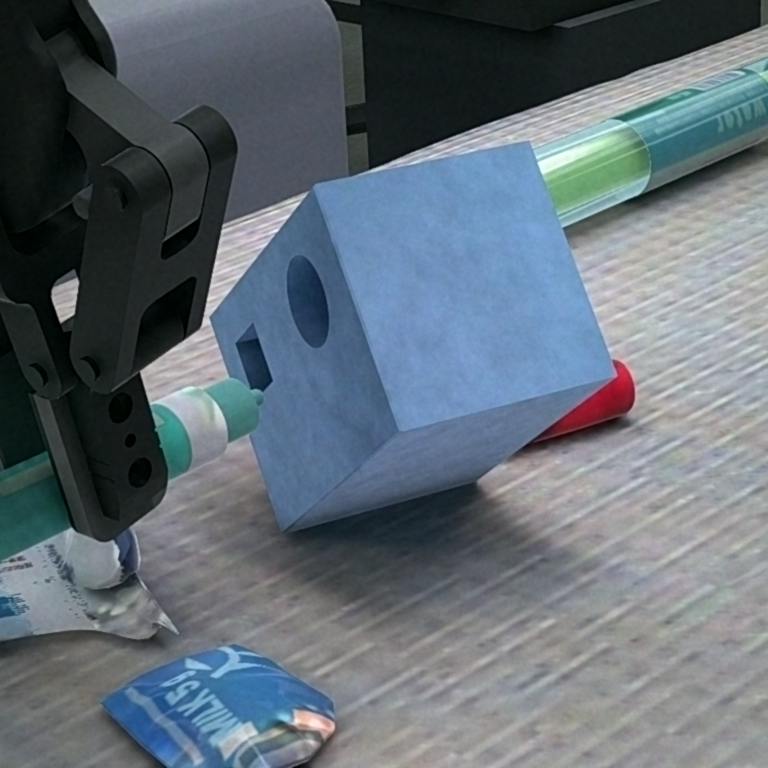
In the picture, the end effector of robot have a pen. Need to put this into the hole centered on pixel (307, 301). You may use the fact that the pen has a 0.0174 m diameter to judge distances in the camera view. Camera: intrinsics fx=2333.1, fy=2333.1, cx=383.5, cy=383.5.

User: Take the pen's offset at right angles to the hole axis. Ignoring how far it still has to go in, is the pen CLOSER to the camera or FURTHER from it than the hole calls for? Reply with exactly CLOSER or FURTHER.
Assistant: CLOSER
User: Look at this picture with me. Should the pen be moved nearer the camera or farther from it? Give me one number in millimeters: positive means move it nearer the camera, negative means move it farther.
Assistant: -4.1 mm
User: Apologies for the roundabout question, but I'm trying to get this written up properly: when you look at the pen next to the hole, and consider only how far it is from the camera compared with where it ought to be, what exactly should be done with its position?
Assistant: Move it farther from the camera
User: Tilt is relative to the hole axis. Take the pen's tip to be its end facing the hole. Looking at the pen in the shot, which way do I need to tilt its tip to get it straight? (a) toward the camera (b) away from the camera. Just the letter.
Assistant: a
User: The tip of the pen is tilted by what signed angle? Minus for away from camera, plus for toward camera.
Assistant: -18.3°
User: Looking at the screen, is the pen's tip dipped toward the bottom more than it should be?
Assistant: No
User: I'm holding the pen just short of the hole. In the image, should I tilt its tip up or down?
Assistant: Down
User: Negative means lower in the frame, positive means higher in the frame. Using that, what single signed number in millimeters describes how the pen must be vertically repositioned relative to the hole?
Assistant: +18.4 mm
